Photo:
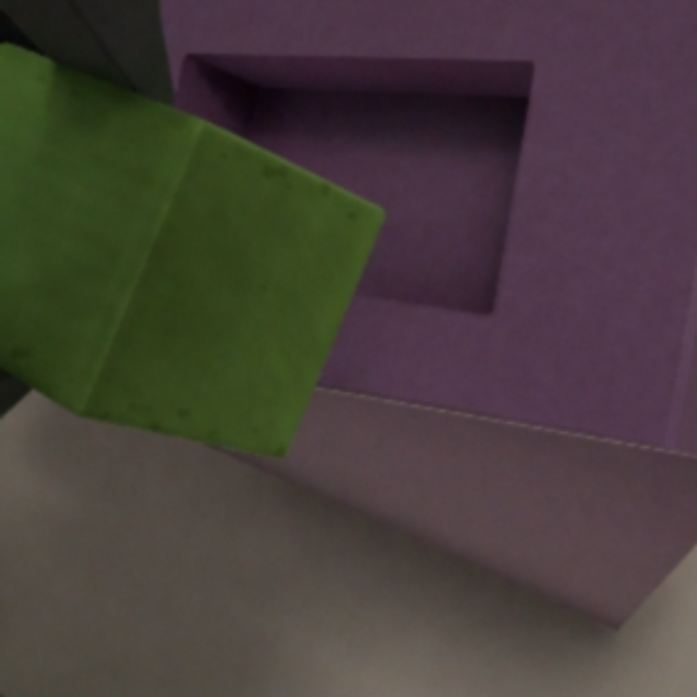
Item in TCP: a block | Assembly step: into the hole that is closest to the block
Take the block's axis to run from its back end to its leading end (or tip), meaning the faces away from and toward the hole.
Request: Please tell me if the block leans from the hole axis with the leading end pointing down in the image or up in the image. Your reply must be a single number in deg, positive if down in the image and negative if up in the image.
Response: +3.6

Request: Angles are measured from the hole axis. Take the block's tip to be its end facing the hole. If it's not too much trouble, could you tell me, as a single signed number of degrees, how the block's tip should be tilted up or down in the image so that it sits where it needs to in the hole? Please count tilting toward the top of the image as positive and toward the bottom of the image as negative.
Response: +3.6°

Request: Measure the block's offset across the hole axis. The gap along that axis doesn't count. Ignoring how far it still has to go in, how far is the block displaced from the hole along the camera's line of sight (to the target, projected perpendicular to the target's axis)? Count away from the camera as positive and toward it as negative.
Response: -13.5 mm

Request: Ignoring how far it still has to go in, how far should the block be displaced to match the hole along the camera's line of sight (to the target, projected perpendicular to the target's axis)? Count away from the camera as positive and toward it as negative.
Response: +13.5 mm

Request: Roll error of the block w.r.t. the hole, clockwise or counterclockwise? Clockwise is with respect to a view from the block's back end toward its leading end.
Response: Clockwise

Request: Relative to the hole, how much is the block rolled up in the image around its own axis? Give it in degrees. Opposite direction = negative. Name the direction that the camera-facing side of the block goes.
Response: -13.0
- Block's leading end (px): [160, 250]
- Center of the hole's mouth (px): [324, 172]
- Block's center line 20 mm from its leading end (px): [15, 197]
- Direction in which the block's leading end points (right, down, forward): [0.45, 0.23, 0.86]
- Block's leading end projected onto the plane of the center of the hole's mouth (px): [355, 305]
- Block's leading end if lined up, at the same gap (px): [130, 96]
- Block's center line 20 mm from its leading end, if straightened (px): [11, 209]
